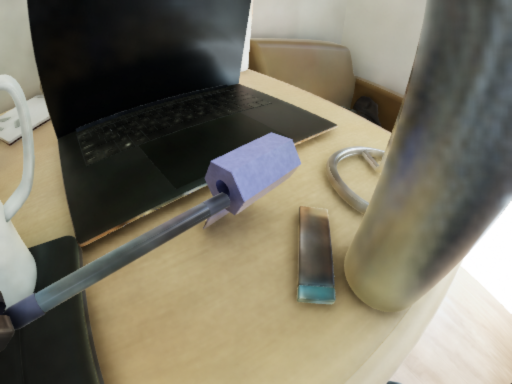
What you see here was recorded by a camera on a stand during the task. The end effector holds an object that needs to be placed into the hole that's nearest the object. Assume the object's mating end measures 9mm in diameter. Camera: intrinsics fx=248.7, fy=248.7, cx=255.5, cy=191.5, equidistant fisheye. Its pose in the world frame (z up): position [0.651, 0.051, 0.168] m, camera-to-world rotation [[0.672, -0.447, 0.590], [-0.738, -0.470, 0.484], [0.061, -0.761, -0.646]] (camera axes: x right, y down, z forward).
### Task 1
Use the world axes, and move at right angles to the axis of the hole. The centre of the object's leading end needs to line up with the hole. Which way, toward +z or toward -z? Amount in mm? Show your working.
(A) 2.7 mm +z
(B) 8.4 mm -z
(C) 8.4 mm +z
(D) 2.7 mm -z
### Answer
Move toward the bottom of the picture ≈ -5.8 mm, along [0.00, -0.75, -0.66]
Move further from the camera ≈ 1.5 mm, along [0.00, 0.66, -0.75]
z: -5.8 × -0.66 + 1.5 × -0.75 = 2.7 mm
So: A
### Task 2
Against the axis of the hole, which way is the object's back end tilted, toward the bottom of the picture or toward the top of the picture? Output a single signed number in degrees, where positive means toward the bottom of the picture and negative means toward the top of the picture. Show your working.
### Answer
Leading end at [225, 199]
50 mm back along its center line: [149, 241]
If it were straight, that would be at [151, 246]
The difference has a component of 5.4 px toward the top of the picture
At about 2.1 px/mm, that's 5.4 / 2.1 = 2.6 mm
Its back end leans asin(2.6 / 50) = 3° that way, so its leading end points toward the bottom of the picture
So: -3
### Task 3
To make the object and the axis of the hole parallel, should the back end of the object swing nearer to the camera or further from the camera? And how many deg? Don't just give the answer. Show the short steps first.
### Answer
If it were straight, the object would be seen about 61° from end-on
It's seen about 56° from end-on
Its back end leans 61 - 56 = 5° nearer to the camera, so its leading end points further from the camera
So: 5° further
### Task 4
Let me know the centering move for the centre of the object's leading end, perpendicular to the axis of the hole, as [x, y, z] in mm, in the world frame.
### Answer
[0.0, 5.4, 2.6]
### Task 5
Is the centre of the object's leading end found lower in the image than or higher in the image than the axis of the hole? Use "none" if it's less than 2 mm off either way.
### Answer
Lower
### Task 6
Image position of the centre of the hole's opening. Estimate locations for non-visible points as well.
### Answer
[222, 189]
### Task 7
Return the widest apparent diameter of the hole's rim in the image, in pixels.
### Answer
21
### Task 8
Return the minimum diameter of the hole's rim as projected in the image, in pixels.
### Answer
10
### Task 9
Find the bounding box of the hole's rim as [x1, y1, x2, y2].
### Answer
[215, 179, 229, 198]
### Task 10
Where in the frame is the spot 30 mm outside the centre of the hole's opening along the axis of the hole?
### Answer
[180, 214]
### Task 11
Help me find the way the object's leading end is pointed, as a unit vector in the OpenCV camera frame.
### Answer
[0.65, -0.38, 0.66]
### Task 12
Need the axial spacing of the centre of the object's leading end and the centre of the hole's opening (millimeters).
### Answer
2.4
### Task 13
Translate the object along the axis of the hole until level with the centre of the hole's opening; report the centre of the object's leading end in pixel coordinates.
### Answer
[229, 197]
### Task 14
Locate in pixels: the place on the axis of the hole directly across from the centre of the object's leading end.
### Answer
[219, 191]
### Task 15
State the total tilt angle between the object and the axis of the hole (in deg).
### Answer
6
